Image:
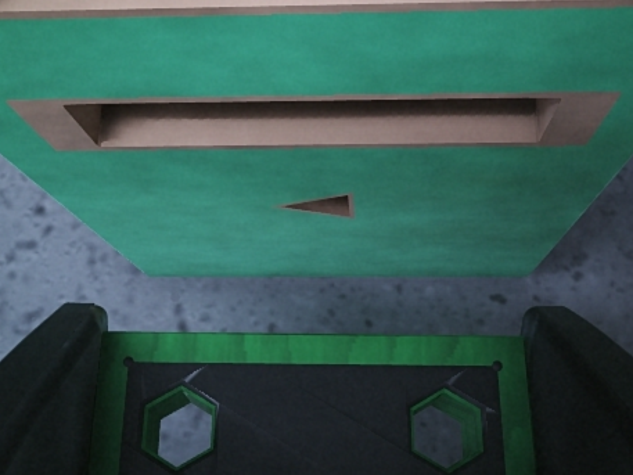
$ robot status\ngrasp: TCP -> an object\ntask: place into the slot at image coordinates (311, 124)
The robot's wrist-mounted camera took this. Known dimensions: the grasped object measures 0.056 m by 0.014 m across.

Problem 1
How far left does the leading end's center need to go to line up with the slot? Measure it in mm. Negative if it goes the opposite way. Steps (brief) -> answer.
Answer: Leading end at x=312, y=343, slot at x=311, y=124
Gap along the axis ≈ 23.1 mm
Pushed straight in, it lands at x=314, y=184
Its miss has a component of 3.4 px right
Scale that way ≈ 7.44 px/mm
Offset = 3.4 / 7.44 = 0.5 mm
=> +0.5

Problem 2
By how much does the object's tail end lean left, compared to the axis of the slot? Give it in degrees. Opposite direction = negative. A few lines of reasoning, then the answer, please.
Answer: Leading end at x=312, y=343
10 mm back along its center line: x=311, y=418
If it were straight, that would be at x=311, y=419
The difference has a component of 0.3 px right
At about 7.42 px/mm, that's 0.3 / 7.42 = 0.0 mm
Its tail end leans asin(0.0 / 10) = 0° that way
=> 0

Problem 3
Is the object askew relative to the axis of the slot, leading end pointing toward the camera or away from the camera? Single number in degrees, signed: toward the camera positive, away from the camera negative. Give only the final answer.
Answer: -5

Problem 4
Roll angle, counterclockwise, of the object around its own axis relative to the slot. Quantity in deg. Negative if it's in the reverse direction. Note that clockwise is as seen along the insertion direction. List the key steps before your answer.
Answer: Across its leading end, its midline runs from x=110, y=341 to x=513, y=346
Matched to the slot, that would run from x=114, y=345 to x=516, y=342
So it's rolled about 5° clockwise
=> -5

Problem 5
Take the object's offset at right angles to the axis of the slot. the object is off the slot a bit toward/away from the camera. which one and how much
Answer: away, 25.3 mm

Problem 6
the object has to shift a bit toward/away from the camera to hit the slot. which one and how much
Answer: toward, 25.3 mm
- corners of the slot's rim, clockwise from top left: x=61, y=104, x=562, y=97, x=538, y=142, x=98, y=146
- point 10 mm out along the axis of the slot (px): x=310, y=203
